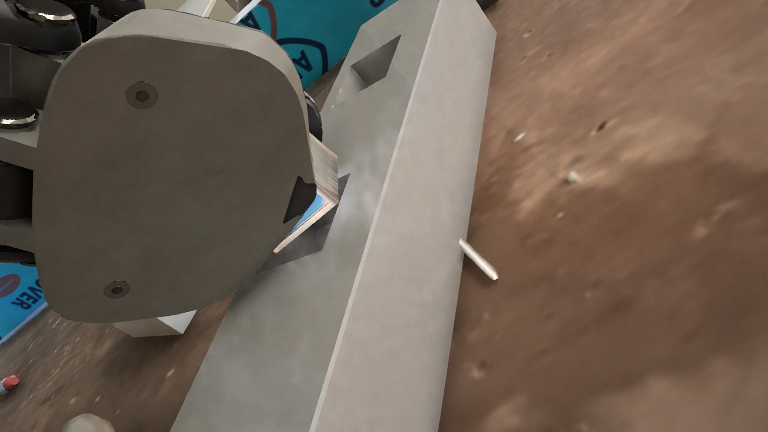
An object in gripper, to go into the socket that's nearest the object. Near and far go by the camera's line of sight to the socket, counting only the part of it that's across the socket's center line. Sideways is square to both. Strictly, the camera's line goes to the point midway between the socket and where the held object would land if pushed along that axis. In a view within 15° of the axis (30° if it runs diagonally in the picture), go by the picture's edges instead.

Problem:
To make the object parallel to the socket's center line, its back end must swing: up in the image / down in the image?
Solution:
Up
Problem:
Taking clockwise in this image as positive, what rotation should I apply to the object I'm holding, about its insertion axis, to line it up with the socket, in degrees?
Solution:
+22°
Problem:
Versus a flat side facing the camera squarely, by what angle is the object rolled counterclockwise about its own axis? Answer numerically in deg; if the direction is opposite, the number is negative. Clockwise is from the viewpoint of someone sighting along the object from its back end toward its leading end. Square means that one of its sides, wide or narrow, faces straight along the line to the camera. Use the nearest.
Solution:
-26
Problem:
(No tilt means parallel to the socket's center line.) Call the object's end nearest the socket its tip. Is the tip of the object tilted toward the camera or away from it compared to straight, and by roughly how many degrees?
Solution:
Toward the camera, 2°
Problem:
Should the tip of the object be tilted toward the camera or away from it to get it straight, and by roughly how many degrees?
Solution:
Away from the camera, 2°
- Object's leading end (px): [308, 202]
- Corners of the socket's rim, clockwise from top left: [289, 201], [350, 172], [322, 250], [255, 274]
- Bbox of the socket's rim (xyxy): [255, 172, 350, 274]
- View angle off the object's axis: 69 degrees
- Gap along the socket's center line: 2 mm
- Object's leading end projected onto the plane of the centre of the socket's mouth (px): [314, 208]
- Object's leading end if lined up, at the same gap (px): [297, 217]
